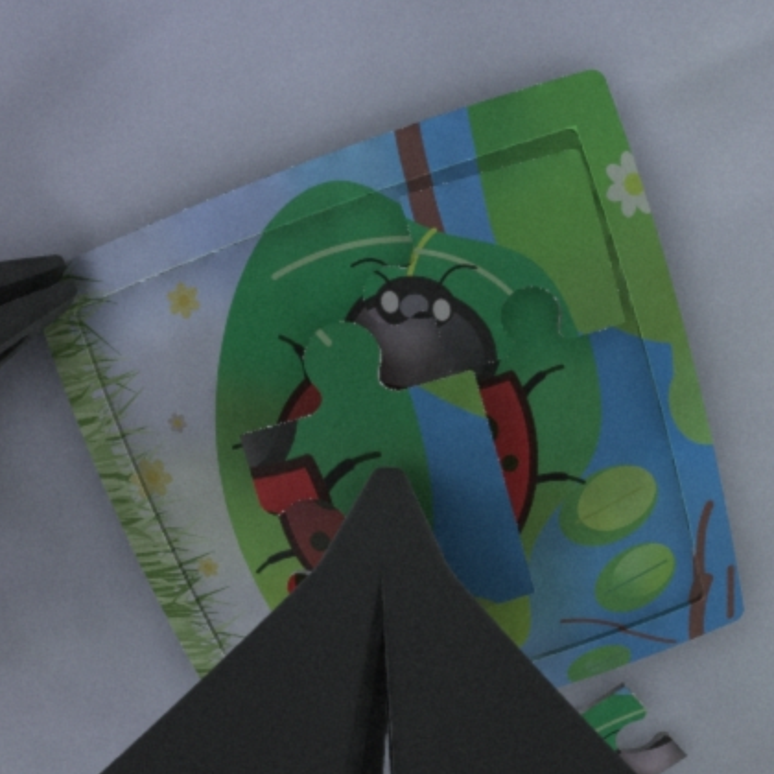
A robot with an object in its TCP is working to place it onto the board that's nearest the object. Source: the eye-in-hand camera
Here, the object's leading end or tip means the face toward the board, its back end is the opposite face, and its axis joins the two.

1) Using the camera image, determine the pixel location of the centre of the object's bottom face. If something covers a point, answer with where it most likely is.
[388, 515]

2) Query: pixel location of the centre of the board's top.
[400, 469]

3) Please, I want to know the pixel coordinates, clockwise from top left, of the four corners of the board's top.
[75, 307], [574, 126], [702, 595], [264, 722]

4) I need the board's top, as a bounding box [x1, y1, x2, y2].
[75, 126, 702, 722]

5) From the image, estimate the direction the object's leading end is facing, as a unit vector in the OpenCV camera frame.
[-0.02, 0.07, 1.00]

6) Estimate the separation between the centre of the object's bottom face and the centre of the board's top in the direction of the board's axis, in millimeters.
42.3

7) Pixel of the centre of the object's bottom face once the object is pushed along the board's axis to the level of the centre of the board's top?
[398, 444]

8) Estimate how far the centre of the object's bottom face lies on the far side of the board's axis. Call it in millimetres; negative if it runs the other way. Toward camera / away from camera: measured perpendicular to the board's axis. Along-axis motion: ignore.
-6.1

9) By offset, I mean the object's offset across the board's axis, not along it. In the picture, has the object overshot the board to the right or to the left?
It has overshot to the left.

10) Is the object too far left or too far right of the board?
left

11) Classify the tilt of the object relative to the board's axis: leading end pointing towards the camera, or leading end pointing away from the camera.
Away
